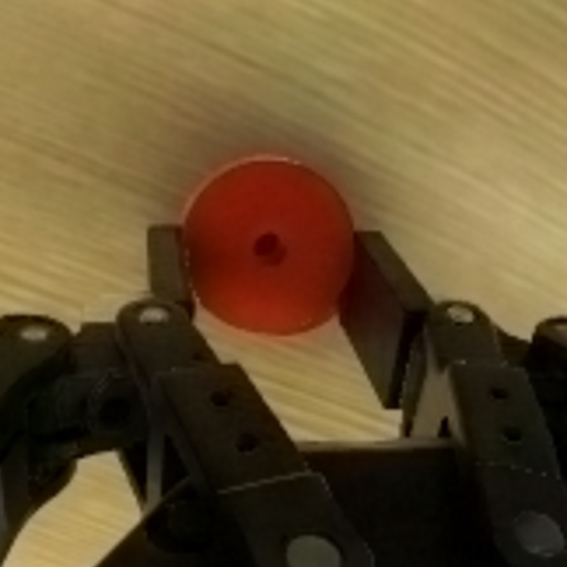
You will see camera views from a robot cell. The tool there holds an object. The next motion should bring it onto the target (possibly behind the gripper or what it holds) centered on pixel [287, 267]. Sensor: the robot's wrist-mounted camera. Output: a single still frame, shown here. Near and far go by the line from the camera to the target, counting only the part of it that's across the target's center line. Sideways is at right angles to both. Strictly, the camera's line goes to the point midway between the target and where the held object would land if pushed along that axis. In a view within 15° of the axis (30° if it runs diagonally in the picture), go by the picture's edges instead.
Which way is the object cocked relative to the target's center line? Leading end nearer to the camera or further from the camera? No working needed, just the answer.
further

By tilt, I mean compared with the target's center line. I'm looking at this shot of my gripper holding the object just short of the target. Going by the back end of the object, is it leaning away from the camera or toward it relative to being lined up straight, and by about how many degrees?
Toward the camera, 8°

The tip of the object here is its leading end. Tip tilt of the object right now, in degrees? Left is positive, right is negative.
+6°

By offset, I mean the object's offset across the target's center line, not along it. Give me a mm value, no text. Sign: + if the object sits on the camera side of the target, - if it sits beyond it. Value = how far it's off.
12.8

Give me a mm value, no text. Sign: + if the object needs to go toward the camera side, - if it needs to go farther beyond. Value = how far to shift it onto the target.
-12.8

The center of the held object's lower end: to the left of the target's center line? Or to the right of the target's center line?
left

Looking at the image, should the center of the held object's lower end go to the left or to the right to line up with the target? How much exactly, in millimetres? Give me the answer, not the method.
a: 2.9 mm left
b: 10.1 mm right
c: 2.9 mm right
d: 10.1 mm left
c

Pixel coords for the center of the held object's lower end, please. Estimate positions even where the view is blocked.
[262, 240]

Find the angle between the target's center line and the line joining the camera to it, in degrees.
24°

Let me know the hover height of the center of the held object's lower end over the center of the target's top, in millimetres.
10.3 mm

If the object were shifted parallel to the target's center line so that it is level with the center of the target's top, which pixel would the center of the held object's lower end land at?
[256, 224]

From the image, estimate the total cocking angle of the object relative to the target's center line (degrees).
10°
